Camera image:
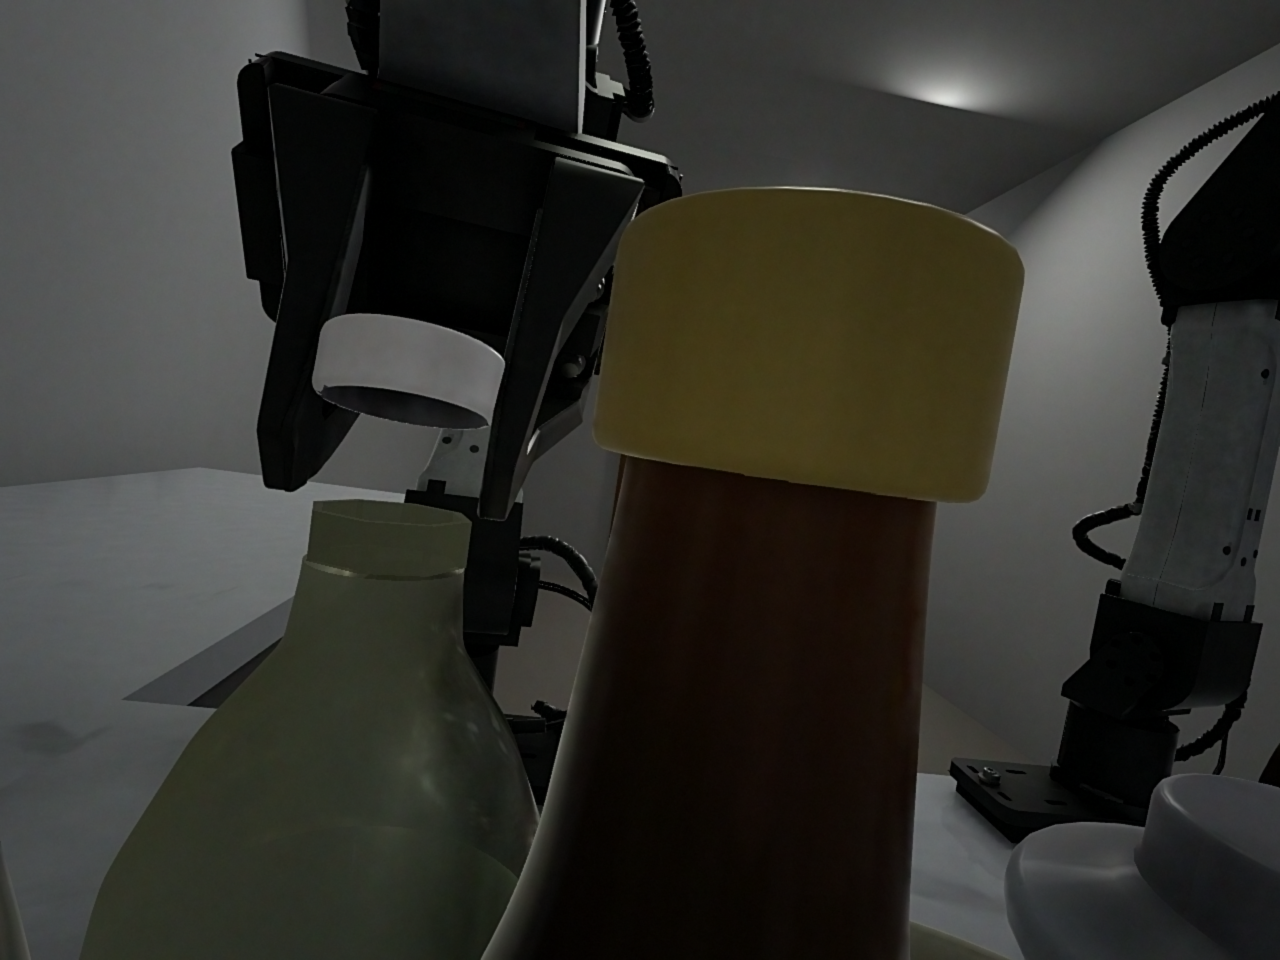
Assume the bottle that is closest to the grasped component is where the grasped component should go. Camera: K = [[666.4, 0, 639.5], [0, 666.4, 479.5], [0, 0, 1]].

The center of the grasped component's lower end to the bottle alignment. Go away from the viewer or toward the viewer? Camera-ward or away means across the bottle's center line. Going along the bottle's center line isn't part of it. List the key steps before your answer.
Leading end at [407, 410], bottle at [393, 511]
Gap along the axis ≈ 17.0 mm
Pushed straight on, it lands at [395, 506]
Its miss has a component of 5.2 px away from the viewer
Scale that way ≈ 0.85 px/mm
Offset = 5.2 / 0.85 = 6.1 mm
Answer: Toward

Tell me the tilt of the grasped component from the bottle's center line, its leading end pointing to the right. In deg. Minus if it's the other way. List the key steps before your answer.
Leading end at [407, 410]
10 mm back along its center line: [416, 355]
If it were straight, that would be at [414, 352]
The difference has a component of 2.8 px to the right
At about 6.08 px/mm, that's 2.8 / 6.08 = 0.5 mm
Its tail end leans asin(0.5 / 10) = 3° that way, so its leading end points to the left
Answer: -3

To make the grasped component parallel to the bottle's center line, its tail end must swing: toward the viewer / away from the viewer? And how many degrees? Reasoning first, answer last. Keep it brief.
If it were straight, the grasped component would be seen about 90° from end-on
It's seen about 101° from end-on
Its tail end leans 101 - 90 = 11° away from the viewer, so its leading end points toward the viewer
Answer: Toward, 11 deg

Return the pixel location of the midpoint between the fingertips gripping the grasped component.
[390, 477]

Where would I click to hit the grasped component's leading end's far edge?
[404, 424]

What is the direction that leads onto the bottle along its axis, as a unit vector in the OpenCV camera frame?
[-0.14, 0.99, 0.06]

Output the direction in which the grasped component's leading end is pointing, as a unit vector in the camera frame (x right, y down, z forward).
[-0.12, 0.98, -0.14]
